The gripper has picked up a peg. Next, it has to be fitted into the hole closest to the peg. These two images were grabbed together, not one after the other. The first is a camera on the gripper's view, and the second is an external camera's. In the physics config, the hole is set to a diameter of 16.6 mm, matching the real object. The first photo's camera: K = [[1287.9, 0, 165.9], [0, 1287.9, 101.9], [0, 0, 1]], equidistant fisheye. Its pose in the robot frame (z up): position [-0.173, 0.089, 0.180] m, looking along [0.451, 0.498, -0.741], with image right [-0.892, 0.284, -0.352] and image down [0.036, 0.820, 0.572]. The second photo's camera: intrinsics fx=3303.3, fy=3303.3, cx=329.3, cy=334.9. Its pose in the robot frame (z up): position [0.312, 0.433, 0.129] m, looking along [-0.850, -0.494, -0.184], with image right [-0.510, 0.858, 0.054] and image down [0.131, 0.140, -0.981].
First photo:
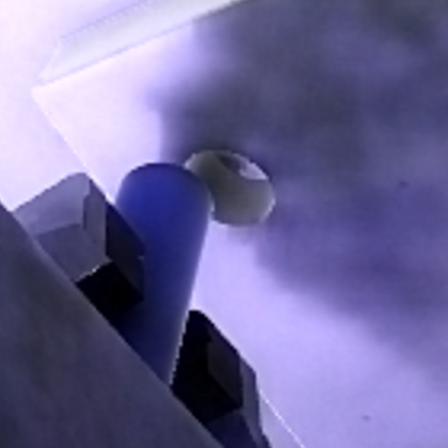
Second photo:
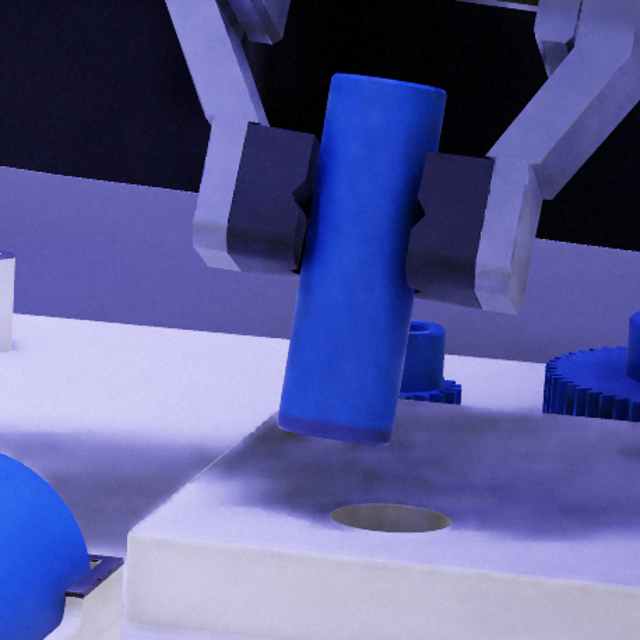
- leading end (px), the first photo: (165, 199)
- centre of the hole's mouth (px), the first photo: (227, 189)
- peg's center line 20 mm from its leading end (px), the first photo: (142, 279)
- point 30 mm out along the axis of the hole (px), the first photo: (166, 307)
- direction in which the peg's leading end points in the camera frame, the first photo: [0.18, -0.56, 0.81]
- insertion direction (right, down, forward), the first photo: [0.35, -0.57, 0.74]
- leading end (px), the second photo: (333, 437)
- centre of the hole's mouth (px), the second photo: (390, 517)
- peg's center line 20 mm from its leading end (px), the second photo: (355, 294)
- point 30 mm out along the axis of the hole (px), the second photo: (403, 306)
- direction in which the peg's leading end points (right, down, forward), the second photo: [-0.15, 0.99, 0.03]
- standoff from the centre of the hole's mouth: 1.1 cm
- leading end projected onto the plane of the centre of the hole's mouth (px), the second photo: (329, 515)
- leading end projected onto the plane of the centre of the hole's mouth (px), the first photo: (188, 158)

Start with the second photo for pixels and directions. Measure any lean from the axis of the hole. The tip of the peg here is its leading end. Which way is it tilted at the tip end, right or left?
left

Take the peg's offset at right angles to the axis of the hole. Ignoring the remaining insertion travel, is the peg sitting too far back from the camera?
No.

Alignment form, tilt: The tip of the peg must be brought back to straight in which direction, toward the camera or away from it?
The tip must be brought back 9° away from the camera.

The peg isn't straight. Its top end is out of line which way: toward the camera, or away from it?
away

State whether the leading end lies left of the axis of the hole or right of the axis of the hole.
left

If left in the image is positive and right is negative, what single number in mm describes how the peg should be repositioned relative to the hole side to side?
-9 mm
